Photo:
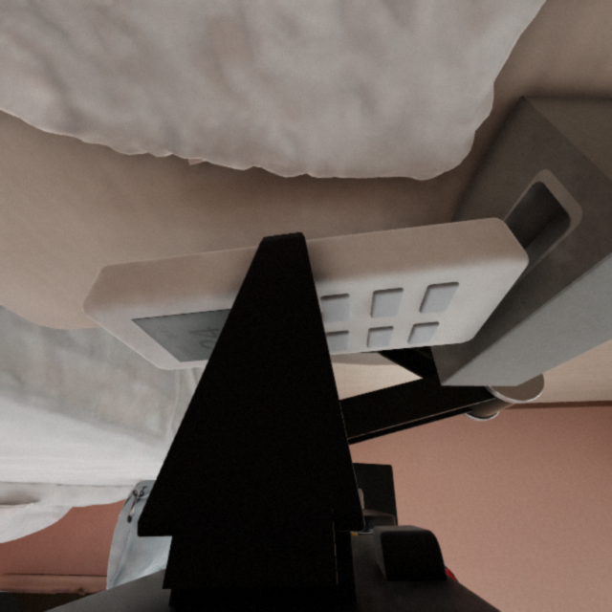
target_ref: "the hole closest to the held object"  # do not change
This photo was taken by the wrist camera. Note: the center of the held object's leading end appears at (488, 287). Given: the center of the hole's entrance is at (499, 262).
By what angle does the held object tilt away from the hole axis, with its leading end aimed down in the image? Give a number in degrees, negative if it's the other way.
-7.2
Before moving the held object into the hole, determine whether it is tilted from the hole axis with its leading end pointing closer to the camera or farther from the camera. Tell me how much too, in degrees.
4.5° closer
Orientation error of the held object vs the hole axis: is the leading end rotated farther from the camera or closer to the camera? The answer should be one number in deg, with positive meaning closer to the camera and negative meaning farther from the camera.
4.5
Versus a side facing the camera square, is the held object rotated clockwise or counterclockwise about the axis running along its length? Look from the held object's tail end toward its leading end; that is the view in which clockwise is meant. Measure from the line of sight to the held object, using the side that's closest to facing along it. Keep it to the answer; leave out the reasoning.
Counterclockwise
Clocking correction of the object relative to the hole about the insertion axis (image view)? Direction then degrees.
CW 1.6 deg
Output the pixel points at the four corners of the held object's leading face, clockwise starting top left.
(506, 217), (537, 259), (474, 341), (458, 304)
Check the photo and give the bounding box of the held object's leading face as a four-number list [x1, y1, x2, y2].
[458, 217, 537, 341]
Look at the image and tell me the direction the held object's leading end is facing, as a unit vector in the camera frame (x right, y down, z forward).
[0.99, -0.10, -0.07]
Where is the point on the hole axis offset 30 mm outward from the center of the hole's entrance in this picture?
(416, 260)
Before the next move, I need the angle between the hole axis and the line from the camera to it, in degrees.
54.6
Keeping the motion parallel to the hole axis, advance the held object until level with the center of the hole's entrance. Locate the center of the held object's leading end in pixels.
(498, 287)
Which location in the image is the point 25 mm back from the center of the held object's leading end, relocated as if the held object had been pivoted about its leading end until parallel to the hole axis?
(419, 286)
